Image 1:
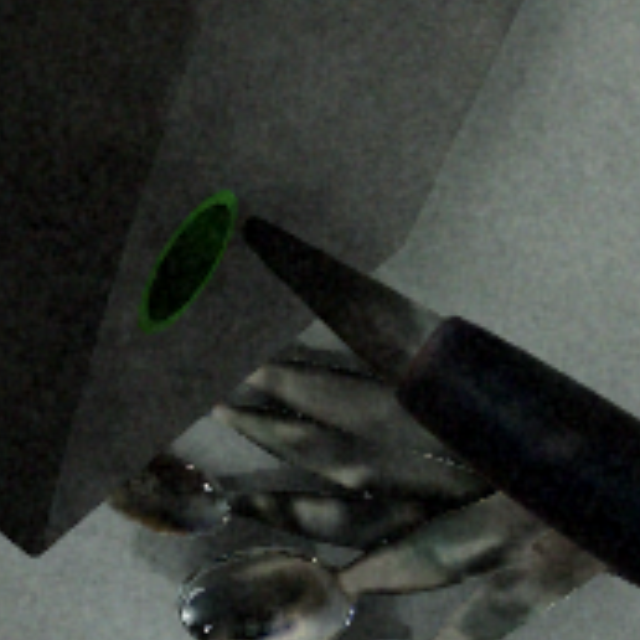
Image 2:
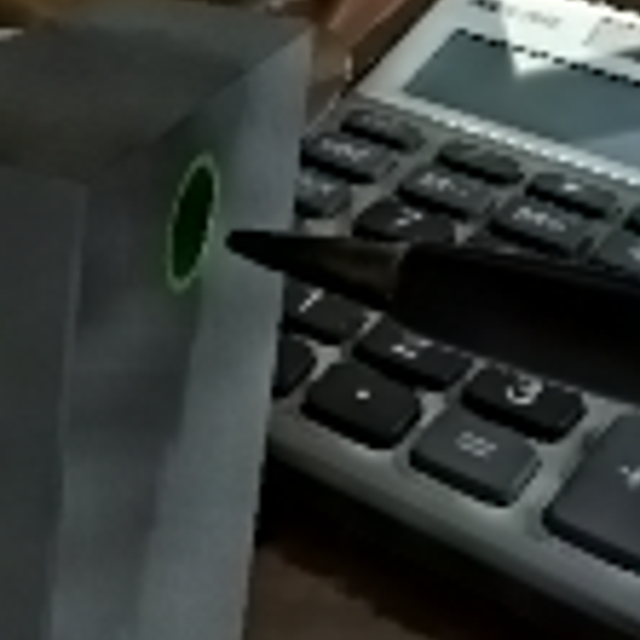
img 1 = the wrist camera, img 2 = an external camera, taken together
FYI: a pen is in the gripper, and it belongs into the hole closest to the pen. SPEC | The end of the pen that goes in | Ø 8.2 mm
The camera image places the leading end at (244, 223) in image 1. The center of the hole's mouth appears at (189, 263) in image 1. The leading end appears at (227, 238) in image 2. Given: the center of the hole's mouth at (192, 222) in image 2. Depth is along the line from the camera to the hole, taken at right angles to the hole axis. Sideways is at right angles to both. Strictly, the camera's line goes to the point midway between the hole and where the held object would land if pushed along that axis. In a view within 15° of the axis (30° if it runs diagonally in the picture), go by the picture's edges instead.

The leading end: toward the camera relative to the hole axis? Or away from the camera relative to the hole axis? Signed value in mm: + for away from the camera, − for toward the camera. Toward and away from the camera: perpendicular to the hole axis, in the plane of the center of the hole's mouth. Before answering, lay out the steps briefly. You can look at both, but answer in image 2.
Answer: Image 2: leading end at (227, 238), hole at (192, 222)
Image 1: leading end at (244, 223), hole at (189, 263)
Let g be the gap along the axis, d the offset away from image 2's camera, and s the offset downward in image 2
s ≈ 0.7 mm
In image 2 it looks 3.4 mm out along the axis: 0.96 g + 0.29 d = 3.4
In image 1 it looks -4.9 mm across the axis (down is positive): -0.98 d - 0.21 s = -4.9
Solving: g = 2.1 mm, d = 4.9 mm
Answer: 4.9

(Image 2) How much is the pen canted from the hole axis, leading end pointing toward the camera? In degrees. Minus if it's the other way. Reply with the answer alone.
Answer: -5
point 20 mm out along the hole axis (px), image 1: (414, 406)
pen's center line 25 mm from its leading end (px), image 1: (517, 423)
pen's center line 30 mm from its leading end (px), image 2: (560, 323)
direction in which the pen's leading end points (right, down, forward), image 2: [-0.86, -0.18, 0.48]
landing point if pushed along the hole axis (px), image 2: (205, 233)
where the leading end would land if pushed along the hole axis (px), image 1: (222, 208)

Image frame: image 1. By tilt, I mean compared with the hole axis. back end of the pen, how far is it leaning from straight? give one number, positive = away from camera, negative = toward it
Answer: +2°

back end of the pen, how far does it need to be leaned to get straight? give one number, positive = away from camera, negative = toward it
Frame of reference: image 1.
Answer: -2°
